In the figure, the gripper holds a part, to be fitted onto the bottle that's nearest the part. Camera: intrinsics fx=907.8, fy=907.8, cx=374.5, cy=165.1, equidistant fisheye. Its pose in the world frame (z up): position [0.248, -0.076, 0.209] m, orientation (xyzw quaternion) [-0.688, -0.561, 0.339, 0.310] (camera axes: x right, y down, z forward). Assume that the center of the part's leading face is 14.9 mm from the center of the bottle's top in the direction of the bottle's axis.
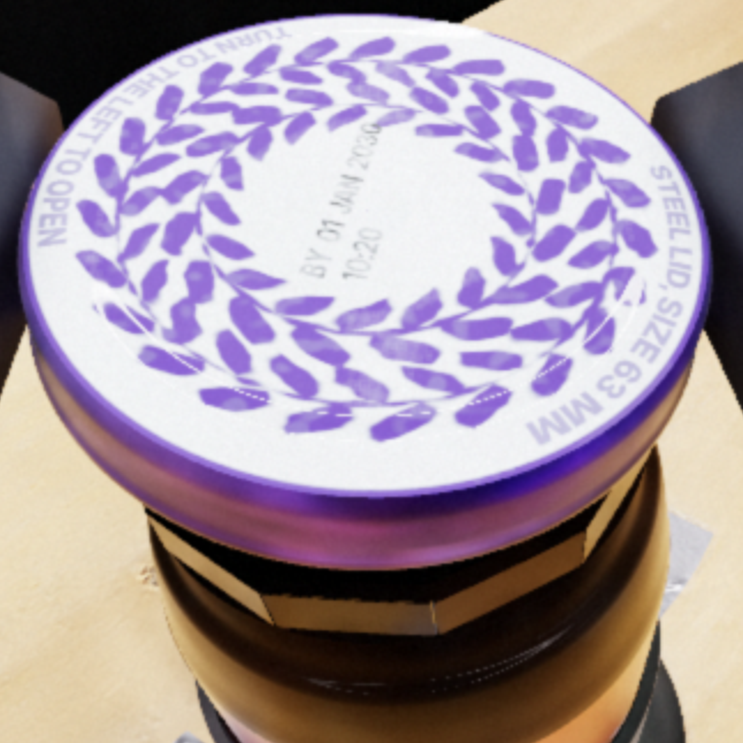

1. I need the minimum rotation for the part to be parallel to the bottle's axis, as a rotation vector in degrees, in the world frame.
[8, -6, 0]
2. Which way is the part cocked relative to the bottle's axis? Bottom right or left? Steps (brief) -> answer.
Bottom at [364, 260]
10 mm back along its center line: [367, 184]
If it were straight, that would be at [350, 179]
The difference has a component of 15.1 px right
At about 10.88 px/mm, that's 15.1 / 10.88 = 1.4 mm
Its rear end leans asin(1.4 / 10) = 8° that way, so its bottom points left
So: Left
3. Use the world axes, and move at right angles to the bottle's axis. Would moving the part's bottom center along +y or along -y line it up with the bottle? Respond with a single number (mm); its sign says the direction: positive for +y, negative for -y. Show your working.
Move right ≈ -0.1 mm, along [0.02, 1.00, 0.00]
Move farther from the camera ≈ 0.0 mm, along [-1.00, 0.02, 0.00]
y: -0.1 × 1.0 + 0.0 × 0.02 = -0.1 mm
So: -0.1
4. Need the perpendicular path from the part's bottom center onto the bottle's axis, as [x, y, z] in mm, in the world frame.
[0.0, -0.1, 0.0]
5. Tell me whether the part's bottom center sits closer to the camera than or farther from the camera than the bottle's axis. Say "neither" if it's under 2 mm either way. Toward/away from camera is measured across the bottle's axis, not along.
neither
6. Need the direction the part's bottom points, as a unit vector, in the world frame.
[-0.10, -0.14, -0.99]
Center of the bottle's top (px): [380, 360]
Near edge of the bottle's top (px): [423, 603]
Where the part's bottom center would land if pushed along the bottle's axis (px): [381, 360]
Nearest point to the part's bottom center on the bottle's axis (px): [363, 260]
